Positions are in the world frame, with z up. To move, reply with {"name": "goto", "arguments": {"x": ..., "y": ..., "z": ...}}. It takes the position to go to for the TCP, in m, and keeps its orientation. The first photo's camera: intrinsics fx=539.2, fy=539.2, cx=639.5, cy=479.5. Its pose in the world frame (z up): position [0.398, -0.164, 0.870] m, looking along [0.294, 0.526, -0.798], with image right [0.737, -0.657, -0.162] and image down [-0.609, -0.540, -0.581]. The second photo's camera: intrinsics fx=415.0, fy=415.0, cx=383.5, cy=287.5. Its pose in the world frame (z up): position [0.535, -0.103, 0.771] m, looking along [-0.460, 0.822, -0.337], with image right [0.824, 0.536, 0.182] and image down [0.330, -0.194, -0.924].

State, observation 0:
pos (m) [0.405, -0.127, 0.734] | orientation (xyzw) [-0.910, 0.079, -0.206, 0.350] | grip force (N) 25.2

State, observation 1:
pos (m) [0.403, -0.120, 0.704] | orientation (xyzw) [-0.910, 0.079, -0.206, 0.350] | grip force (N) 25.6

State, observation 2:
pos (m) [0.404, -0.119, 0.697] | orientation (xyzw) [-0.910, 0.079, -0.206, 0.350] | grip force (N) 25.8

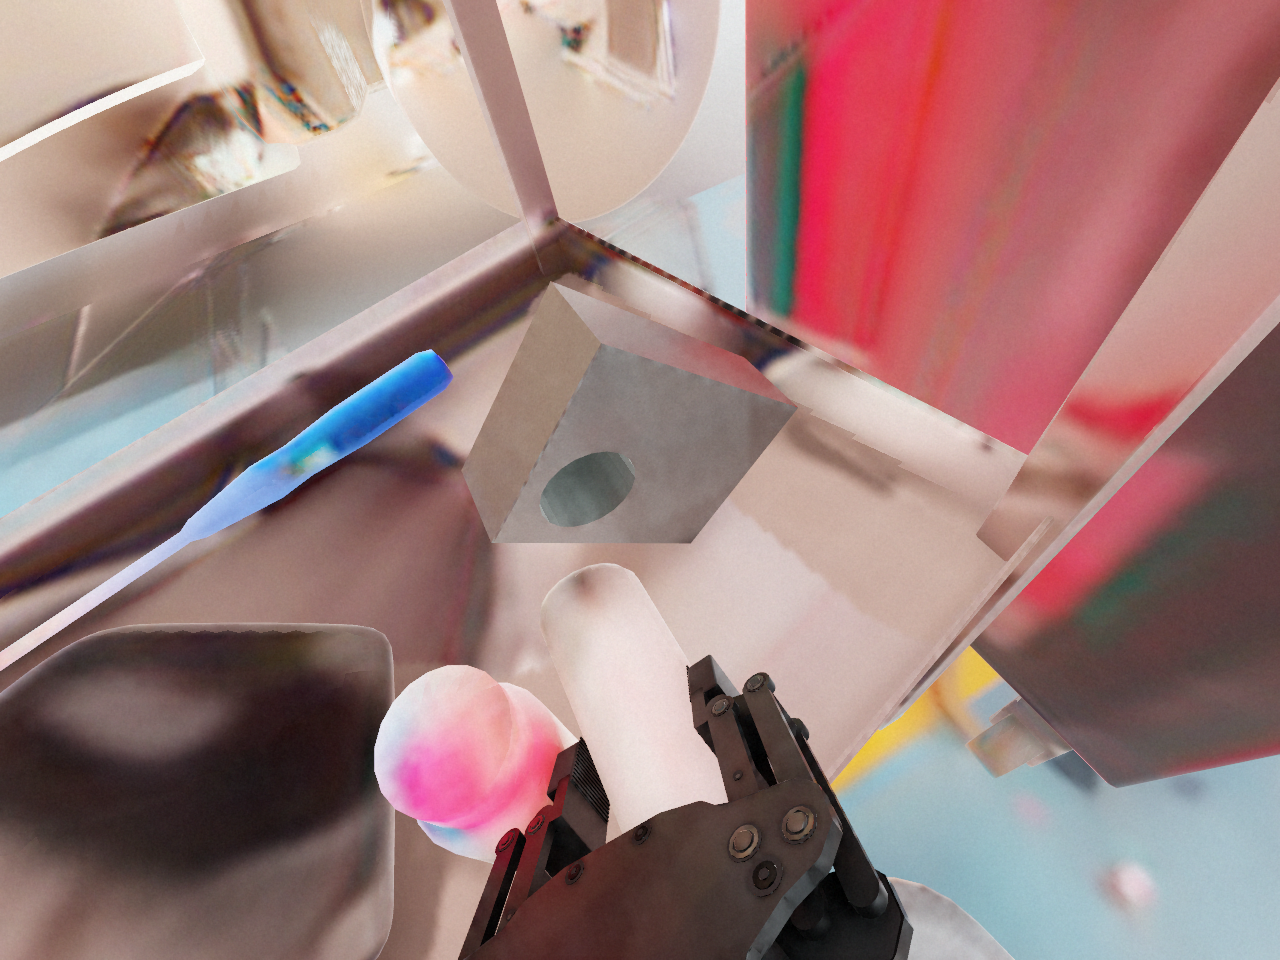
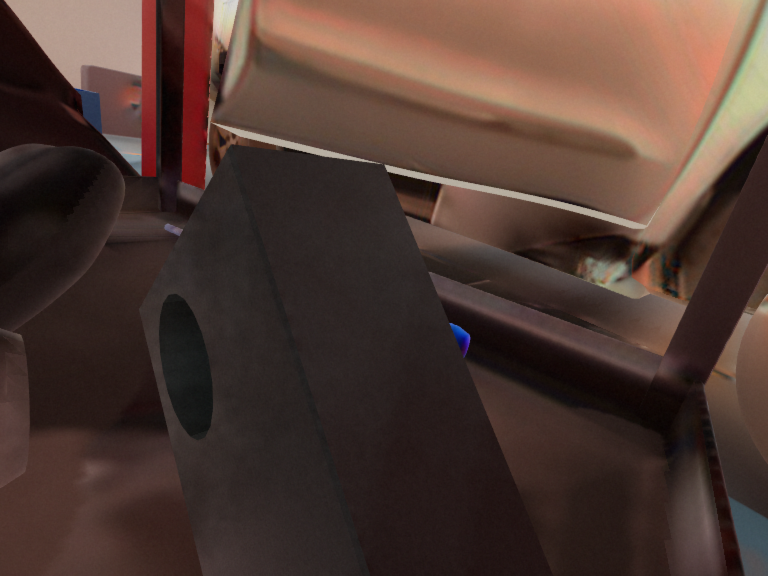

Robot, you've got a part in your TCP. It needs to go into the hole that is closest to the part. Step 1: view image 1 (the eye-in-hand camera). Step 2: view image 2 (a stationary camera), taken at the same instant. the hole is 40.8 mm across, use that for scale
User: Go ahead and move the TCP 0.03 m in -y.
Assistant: {"name": "goto", "arguments": {"x": 0.404, "y": -0.149, "z": 0.697}}
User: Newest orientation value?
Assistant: [-0.910, 0.079, -0.206, 0.350]
